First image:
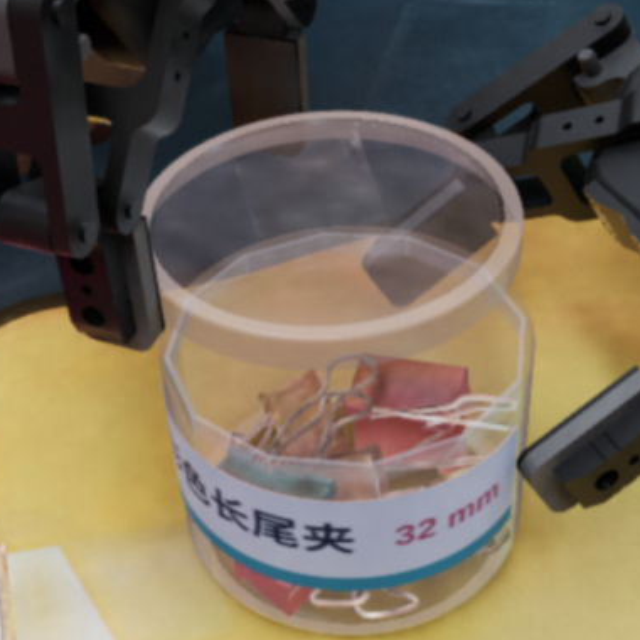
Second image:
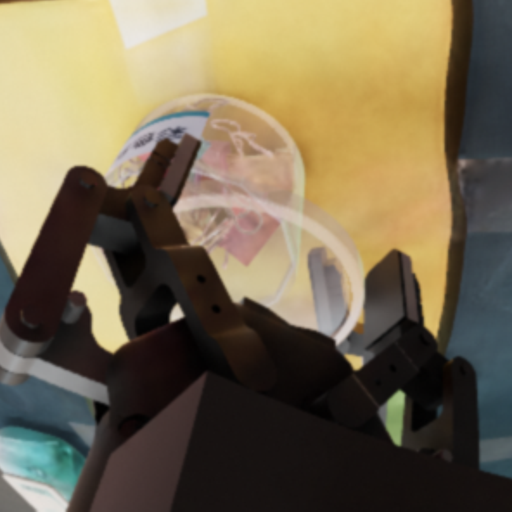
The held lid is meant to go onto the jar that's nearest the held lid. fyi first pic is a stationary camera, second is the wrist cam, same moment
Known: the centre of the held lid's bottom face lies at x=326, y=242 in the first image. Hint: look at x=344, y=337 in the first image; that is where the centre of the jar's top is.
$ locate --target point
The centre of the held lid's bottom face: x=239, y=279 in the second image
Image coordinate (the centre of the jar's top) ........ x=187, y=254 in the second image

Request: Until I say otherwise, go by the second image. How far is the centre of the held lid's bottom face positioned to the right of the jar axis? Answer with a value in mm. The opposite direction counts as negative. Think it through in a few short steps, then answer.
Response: Leading end at x=239, y=279, jar at x=187, y=254
Gap along the axis ≈ 12.7 mm
Pushed straight on, it lands at x=243, y=258
Its miss has a component of 54.9 px to the right
Scale that way ≈ 2.37 px/mm
Offset = 54.9 / 2.37 = 23.2 mm
So: 23.2
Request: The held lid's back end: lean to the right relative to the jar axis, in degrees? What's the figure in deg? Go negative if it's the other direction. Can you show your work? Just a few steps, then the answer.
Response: Leading end at x=239, y=279
10 mm back along its center line: x=235, y=297
If it were straight, that would be at x=235, y=297
The difference has a component of 0.2 px to the left
At about 2.57 px/mm, that's 0.2 / 2.57 = 0.1 mm
Its back end leans asin(0.1 / 10) = 1° that way, so its leading end points to the right
So: -1
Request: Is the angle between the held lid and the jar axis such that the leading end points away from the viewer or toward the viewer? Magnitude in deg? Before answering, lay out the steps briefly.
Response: If it were straight, the held lid would be seen about 46° from end-on
It's seen about 46° from end-on
Its back end leans 46 - 46 = 0°
So: 0°
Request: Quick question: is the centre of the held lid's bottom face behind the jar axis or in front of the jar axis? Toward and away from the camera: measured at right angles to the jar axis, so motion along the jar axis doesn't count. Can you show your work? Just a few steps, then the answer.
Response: The second image: leading end at x=239, y=279, jar at x=187, y=254
The first image: leading end at x=326, y=242, jar at x=344, y=337
Let g be the gap along the axis, d the offset away from the second image's camera, and s the offset to the right in the second image
s ≈ 23.2 mm
In the second image it looks 3.4 mm out along the axis: 0.7 g + 0.71 d - 0.05 s = 3.4
In the first image it looks -3.6 mm across the axis (right is positive): 0.99 d + 0.11 s = -3.6
Solving: g = 12.8 mm, d = -6.2 mm
So: in front
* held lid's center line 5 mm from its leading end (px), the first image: x=325, y=226
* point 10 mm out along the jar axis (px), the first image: x=342, y=306
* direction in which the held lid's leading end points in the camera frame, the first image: [0.09, 0.74, 0.67]
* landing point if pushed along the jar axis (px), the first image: x=328, y=280
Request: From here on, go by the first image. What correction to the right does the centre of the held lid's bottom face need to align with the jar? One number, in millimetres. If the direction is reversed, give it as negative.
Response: 3.4
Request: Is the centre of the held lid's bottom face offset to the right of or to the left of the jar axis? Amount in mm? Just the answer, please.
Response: left, 3.4 mm
